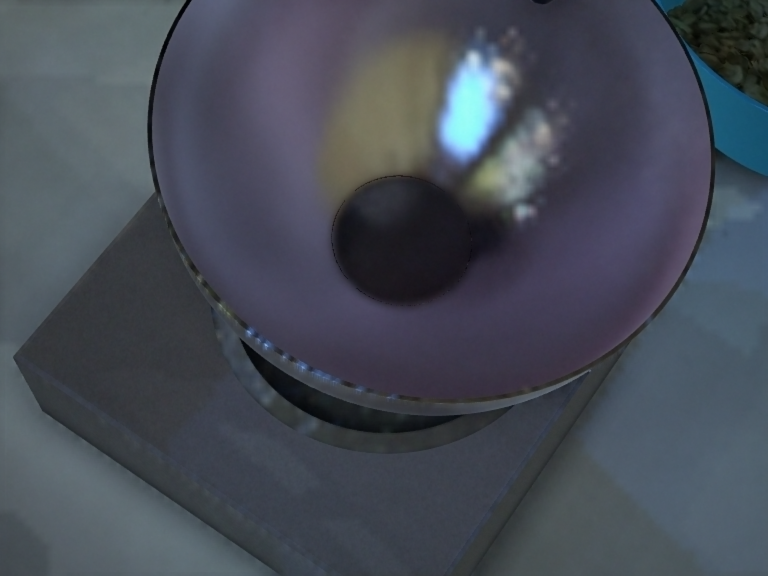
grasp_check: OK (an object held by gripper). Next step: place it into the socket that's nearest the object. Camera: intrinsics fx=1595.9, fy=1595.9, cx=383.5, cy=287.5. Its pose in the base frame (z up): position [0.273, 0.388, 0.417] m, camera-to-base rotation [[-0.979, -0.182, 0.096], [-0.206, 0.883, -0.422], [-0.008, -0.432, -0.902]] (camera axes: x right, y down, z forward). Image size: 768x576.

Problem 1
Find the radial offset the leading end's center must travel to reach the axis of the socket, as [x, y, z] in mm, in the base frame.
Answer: [2.5, 6.6, 0.0]
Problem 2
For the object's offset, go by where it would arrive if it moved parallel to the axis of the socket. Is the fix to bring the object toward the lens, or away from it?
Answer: Toward the lens, 5.9 mm.
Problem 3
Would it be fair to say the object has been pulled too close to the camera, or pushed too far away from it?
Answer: pushed
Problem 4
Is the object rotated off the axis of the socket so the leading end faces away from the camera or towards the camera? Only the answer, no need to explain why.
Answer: away
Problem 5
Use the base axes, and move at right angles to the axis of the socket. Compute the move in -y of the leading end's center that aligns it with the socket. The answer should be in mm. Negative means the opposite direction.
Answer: -6.6
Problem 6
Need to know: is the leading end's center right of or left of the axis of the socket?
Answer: right
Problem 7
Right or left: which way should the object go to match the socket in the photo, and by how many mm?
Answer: Left, 3.8 mm
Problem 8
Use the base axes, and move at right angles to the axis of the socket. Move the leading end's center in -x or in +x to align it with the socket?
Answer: +x
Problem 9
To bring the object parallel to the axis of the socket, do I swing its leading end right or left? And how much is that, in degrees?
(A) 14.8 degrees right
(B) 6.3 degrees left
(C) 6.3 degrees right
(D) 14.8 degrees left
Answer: C
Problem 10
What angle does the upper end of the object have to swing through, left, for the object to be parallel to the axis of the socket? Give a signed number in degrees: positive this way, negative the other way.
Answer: 6.3
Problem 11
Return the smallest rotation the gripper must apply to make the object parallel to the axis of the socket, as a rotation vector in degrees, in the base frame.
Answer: [4, 7, 0]
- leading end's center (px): (402, 240)
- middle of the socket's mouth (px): (387, 285)
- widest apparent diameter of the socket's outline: 313 px
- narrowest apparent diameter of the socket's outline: 281 px
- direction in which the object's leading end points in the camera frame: [-0.10, 0.35, 0.93]
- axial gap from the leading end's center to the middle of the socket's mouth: 14.0 mm
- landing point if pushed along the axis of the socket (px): (402, 265)
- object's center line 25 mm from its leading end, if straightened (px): (402, 191)
